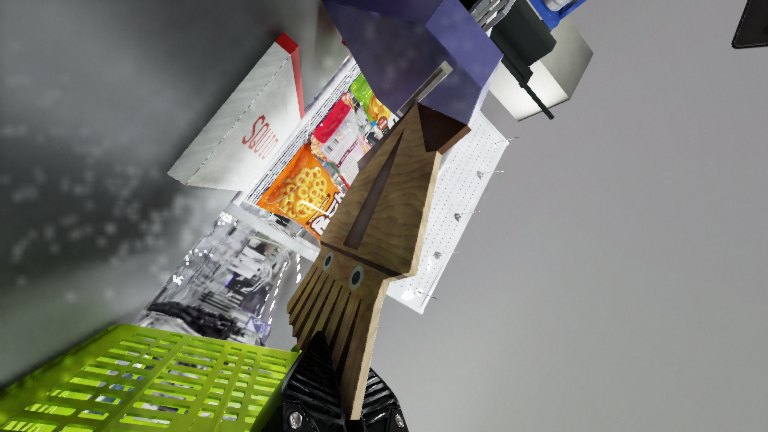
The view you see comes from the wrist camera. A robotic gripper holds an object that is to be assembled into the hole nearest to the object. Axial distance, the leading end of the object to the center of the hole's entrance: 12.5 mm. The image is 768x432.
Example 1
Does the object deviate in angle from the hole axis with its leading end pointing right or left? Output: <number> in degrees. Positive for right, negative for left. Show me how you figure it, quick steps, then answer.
Leading end at (418, 103)
50 mm back along its center line: (395, 155)
If it were straight, that would be at (386, 151)
The difference has a component of 9.5 px right
At about 1.32 px/mm, that's 9.5 / 1.32 = 7.2 mm
Its back end leans asin(7.2 / 50) = 8° that way, so its leading end points left
=> -8

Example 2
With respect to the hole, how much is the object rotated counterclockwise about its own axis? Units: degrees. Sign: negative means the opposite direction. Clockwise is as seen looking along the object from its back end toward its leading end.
-12

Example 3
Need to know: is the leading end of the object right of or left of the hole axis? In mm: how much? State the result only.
right, 3.7 mm

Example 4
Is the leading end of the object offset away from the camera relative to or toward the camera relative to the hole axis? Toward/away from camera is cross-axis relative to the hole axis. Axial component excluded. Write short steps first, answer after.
Leading end at (418, 103), hole at (419, 95)
Gap along the axis ≈ 12.5 mm
Pushed straight in, it lands at (426, 92)
Its miss has a component of 6.5 px toward the camera
Scale that way ≈ 0.86 px/mm
Offset = 6.5 / 0.86 = 7.6 mm
=> toward

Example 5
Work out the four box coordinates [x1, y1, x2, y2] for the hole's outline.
[399, 66, 447, 115]

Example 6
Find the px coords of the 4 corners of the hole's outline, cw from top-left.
(440, 66), (447, 74), (404, 115), (399, 110)

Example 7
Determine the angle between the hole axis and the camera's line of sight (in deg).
51 degrees

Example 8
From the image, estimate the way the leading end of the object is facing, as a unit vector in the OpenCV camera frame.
[0.39, -0.89, 0.21]

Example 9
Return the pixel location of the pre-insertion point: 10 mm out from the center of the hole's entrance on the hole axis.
(413, 103)

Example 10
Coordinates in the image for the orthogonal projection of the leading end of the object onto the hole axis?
(411, 105)
